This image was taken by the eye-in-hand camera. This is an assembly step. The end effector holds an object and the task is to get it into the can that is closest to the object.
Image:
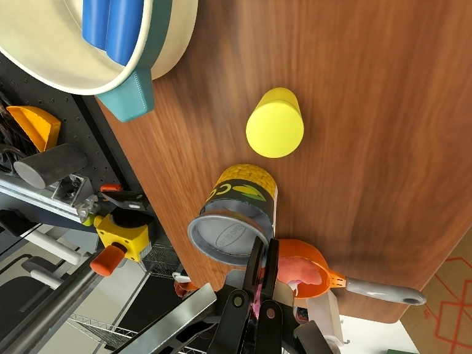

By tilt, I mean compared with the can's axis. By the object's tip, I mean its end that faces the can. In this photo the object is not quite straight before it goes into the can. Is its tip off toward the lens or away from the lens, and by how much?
Toward the lens, 6°
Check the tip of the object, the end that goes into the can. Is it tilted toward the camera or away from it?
Toward the camera
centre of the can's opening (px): x=235, y=228
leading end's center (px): x=230, y=234
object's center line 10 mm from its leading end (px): x=226, y=245
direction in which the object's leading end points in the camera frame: [0.23, -0.62, 0.75]
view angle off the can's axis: 51°
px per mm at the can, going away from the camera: 0.8
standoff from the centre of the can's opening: 6 mm
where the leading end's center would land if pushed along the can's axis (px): x=232, y=228
